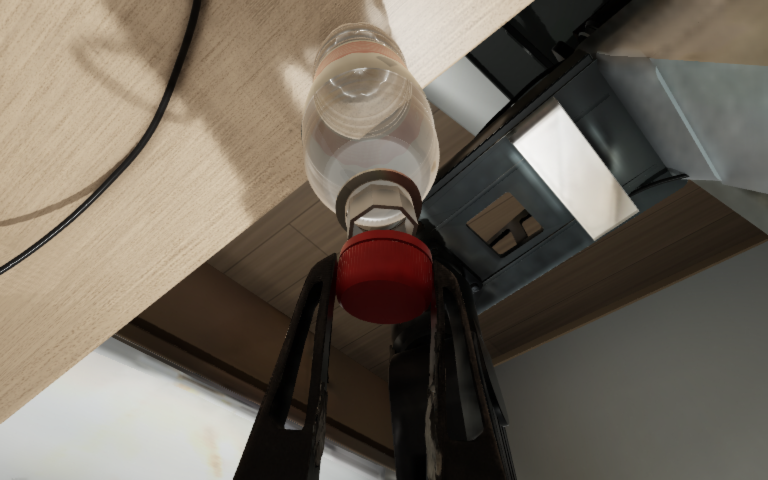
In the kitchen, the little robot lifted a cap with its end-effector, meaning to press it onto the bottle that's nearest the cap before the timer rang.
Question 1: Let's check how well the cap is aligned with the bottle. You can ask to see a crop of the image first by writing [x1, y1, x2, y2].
[320, 210, 460, 350]
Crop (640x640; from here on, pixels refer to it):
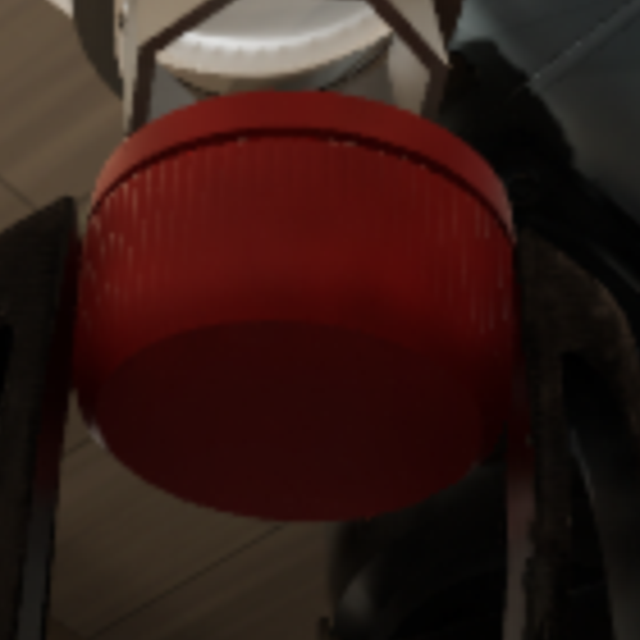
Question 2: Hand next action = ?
Swing the cap's back end 9° right and 12° towards the camera, pivoting on its leading end. Move the cap 1.9 mm towards the camera. Then slide it straight on.
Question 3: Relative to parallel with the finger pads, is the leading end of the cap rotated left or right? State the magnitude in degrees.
right, 1°
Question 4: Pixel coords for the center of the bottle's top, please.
(286, 107)
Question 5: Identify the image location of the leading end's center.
(301, 226)
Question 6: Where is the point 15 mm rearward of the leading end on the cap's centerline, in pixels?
(289, 403)
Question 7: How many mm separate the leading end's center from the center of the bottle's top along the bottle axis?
11.8 mm
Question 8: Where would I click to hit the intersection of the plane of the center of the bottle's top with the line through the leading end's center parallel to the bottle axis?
(287, 127)
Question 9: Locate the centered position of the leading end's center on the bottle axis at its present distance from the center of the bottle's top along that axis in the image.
(300, 206)
